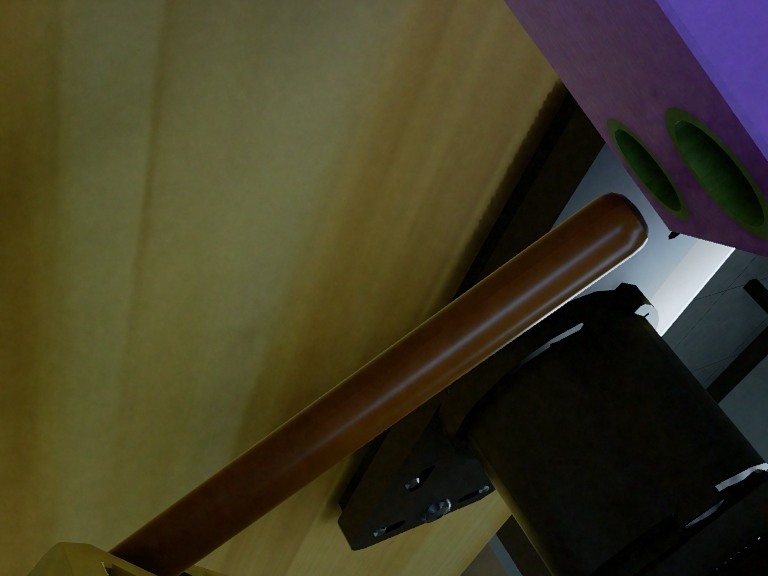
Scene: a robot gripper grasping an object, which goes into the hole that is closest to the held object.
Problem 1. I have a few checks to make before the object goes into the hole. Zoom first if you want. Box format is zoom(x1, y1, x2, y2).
zoom(368, 0, 768, 400)
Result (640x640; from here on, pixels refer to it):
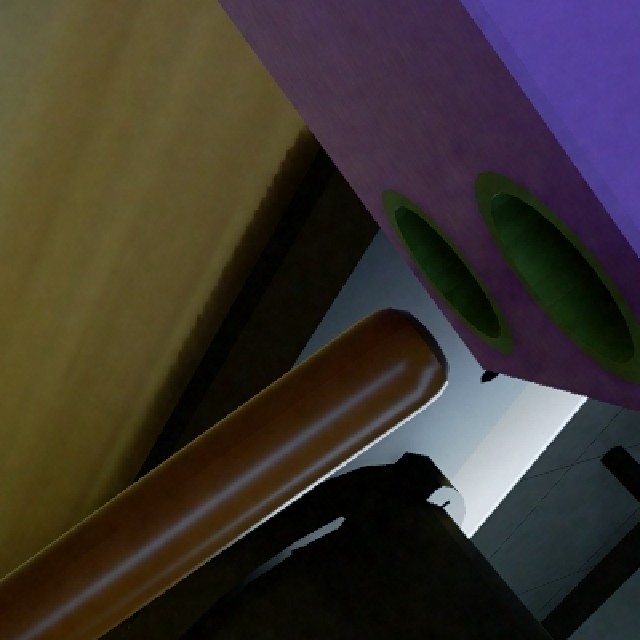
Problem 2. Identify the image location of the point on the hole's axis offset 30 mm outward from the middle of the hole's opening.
[106, 525]
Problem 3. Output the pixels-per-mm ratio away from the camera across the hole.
3.1
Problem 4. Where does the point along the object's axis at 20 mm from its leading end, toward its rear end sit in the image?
[185, 511]
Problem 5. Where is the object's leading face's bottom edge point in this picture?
[461, 378]
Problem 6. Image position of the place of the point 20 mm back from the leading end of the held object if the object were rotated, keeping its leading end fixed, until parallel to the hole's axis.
[188, 515]
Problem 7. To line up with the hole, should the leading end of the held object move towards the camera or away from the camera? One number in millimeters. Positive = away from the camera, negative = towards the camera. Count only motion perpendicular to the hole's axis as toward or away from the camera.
6
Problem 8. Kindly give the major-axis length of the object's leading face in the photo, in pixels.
102
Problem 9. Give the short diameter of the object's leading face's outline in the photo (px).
18
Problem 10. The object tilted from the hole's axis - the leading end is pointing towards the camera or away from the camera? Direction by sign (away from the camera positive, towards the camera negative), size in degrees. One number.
-0.5
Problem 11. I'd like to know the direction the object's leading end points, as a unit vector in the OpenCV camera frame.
[0.80, -0.59, -0.11]
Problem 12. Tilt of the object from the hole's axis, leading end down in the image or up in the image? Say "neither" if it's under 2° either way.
neither
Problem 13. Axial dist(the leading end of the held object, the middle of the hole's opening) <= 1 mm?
no
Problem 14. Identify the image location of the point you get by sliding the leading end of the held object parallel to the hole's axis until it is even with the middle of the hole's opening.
[488, 294]
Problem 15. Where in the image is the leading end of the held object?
[430, 337]
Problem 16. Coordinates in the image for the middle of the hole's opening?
[446, 272]
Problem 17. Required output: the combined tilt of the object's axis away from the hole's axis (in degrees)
1.1
